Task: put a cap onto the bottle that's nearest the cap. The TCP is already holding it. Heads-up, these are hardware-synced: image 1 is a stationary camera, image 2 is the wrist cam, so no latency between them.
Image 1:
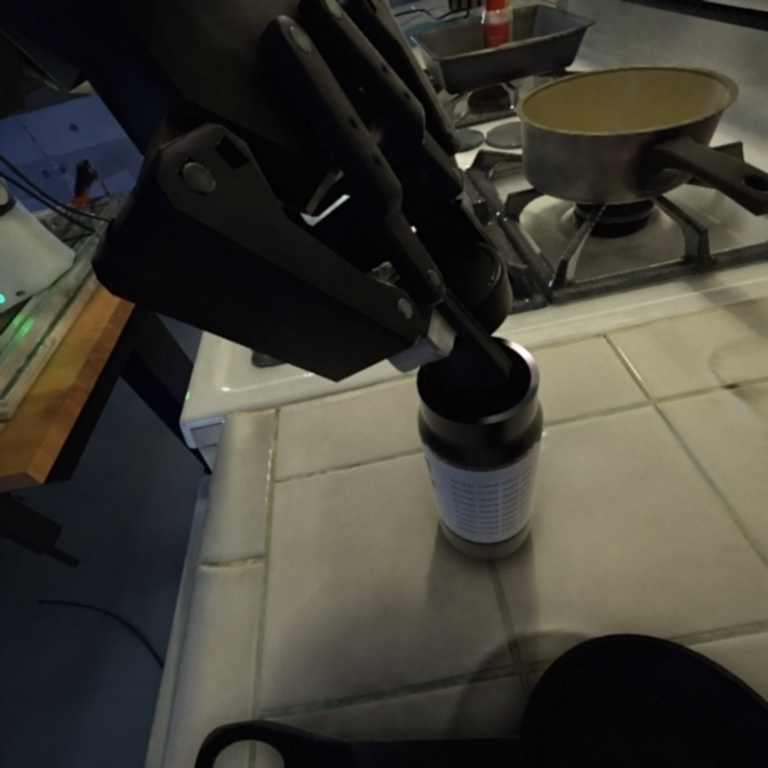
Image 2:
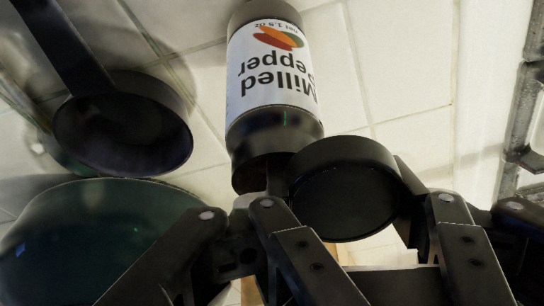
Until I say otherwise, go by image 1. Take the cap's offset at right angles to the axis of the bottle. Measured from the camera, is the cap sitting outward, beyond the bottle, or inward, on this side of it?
Outward
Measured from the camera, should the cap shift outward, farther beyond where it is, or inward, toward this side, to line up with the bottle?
Inward
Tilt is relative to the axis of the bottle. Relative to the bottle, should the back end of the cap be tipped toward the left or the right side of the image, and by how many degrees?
Toward the right side, 12 degrees
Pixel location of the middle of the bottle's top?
(476, 375)
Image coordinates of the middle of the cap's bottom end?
(448, 312)
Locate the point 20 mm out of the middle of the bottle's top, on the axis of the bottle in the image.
(473, 330)
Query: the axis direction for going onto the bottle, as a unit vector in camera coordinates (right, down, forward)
[0.19, 0.66, 0.73]
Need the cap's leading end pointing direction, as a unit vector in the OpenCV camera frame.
[0.39, 0.63, 0.67]
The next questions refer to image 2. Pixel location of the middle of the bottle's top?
(278, 181)
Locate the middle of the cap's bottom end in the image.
(338, 179)
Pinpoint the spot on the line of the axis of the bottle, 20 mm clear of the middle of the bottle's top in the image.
(282, 223)
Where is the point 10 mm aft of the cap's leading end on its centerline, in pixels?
(343, 198)
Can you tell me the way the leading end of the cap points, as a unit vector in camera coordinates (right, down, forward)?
[-0.03, -0.64, 0.77]
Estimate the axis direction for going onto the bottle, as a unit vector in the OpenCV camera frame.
[-0.06, -0.79, 0.62]
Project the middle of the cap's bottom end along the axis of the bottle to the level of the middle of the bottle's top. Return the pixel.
(335, 162)
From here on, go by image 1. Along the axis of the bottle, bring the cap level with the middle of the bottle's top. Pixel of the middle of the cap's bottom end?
(450, 329)
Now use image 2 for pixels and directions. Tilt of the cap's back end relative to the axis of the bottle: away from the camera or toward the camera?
Toward
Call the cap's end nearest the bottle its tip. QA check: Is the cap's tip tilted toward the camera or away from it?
The tip is tilted 12° away from the camera.
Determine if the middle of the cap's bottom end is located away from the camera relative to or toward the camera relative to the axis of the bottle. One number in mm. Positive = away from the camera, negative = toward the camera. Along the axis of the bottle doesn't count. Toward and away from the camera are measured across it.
-7.5
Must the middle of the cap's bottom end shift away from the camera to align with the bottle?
Yes
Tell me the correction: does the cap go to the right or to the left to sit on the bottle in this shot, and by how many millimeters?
To the left, 24.0 millimeters
